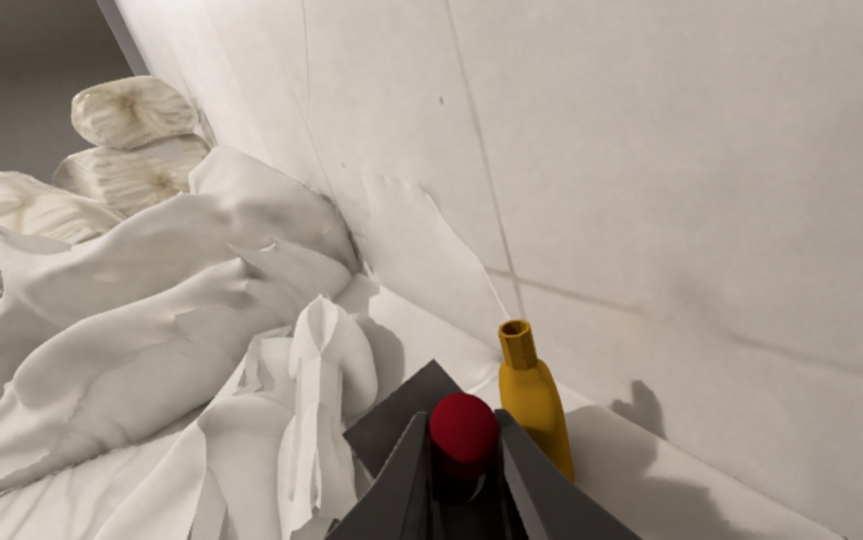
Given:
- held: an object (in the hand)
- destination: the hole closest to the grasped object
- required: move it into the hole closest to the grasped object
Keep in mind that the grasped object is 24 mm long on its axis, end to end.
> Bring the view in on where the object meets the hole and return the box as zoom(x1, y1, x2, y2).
zoom(390, 340, 590, 540)
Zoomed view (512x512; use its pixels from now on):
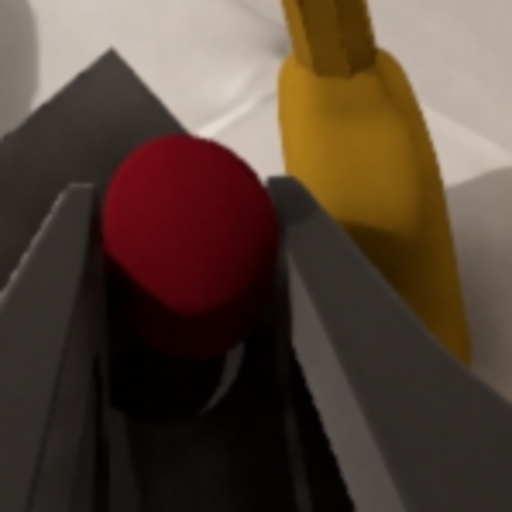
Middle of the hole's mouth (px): (152, 318)
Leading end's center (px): (185, 265)
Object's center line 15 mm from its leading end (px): (200, 239)
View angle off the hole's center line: 9°
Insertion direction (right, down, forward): [-0.04, 0.55, 0.84]
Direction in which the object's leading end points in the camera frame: [-0.03, 0.52, 0.85]

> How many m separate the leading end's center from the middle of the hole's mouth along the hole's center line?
Hard to tell from nearly end-on: about 0.0000 to 0.0080 m. A look from the side would help.
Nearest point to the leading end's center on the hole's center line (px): (154, 314)
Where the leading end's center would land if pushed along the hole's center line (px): (182, 270)

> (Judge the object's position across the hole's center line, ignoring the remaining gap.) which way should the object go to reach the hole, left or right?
left

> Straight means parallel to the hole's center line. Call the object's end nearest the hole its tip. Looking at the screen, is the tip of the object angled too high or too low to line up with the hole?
Too high

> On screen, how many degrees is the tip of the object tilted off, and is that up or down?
2°, up

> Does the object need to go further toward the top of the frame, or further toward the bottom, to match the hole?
Further toward the bottom
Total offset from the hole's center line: 0.0058 m
